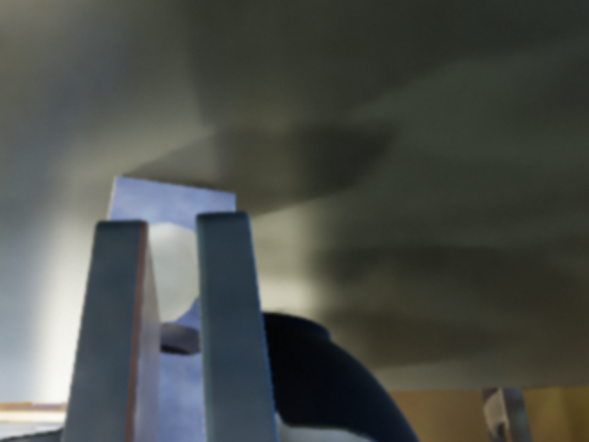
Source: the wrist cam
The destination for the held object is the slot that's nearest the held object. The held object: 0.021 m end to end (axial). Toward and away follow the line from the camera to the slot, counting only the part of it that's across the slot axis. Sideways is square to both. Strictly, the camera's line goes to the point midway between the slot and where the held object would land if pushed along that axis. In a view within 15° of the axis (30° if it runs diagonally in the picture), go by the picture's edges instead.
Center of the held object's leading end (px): (159,321)
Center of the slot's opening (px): (163,337)
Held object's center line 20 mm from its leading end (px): (167,228)
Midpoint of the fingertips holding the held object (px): (164,267)
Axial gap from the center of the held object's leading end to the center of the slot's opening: 7.7 mm
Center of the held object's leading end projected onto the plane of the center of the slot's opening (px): (154,335)
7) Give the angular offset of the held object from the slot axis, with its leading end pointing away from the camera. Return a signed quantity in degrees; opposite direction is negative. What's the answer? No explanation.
-15.7
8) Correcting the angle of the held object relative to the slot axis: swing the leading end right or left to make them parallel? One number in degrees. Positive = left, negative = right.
8.9
